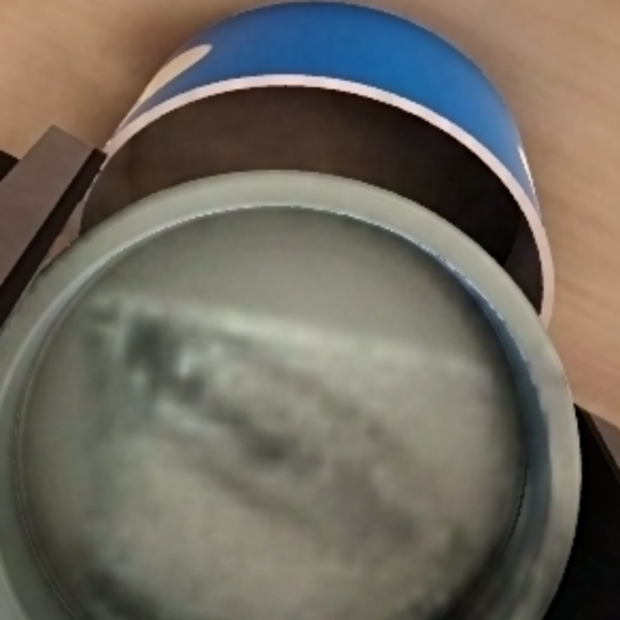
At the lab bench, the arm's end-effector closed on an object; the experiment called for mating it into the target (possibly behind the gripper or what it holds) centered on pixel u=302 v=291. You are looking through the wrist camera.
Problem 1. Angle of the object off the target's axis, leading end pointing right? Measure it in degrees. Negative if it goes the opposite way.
-6
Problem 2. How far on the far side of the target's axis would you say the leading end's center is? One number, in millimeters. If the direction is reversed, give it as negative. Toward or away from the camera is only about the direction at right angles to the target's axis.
9.6
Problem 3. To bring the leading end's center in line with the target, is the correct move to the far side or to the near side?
Near side
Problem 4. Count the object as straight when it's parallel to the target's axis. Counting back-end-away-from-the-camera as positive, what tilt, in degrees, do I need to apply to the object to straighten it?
25 degrees
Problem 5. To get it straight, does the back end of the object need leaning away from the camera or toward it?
Away from the camera
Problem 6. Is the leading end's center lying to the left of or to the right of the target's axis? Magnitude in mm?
Left, 0.1 mm
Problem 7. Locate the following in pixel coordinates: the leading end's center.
(274, 441)
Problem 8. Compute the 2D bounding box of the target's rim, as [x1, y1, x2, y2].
[77, 87, 542, 447]
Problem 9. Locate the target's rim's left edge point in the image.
(76, 246)
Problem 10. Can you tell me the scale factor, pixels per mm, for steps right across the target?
7.8
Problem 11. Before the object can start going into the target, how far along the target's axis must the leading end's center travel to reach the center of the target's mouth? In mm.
14.6 mm
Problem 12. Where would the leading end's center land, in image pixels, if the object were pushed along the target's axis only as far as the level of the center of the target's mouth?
(292, 344)
